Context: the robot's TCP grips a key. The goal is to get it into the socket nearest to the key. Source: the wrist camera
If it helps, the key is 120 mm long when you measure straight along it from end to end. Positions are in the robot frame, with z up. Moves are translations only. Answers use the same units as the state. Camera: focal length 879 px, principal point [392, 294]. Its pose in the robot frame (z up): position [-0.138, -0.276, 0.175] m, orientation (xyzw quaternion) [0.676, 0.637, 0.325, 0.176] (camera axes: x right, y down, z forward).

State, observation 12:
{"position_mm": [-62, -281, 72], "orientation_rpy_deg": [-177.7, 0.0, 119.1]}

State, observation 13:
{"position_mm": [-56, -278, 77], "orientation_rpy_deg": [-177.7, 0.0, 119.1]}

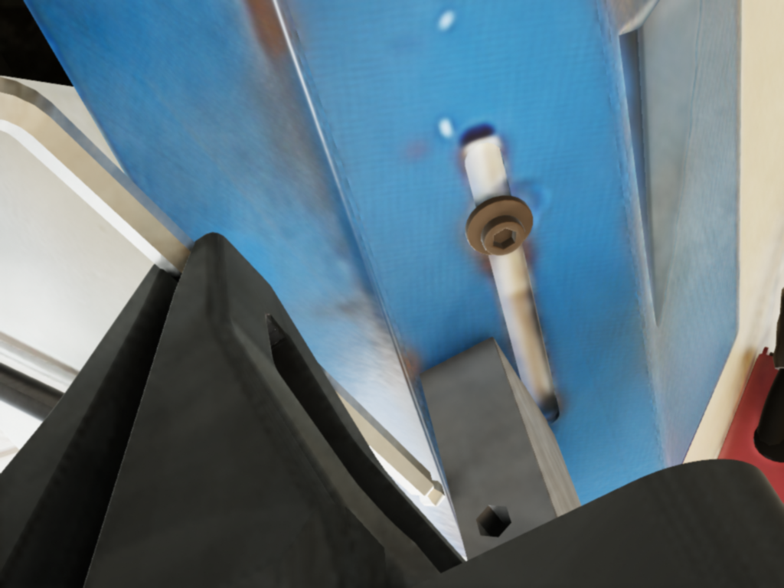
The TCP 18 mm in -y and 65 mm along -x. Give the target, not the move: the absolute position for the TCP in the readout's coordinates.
[-121, -296, 77]
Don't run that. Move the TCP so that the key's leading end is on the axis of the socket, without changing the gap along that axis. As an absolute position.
[-60, -270, 87]
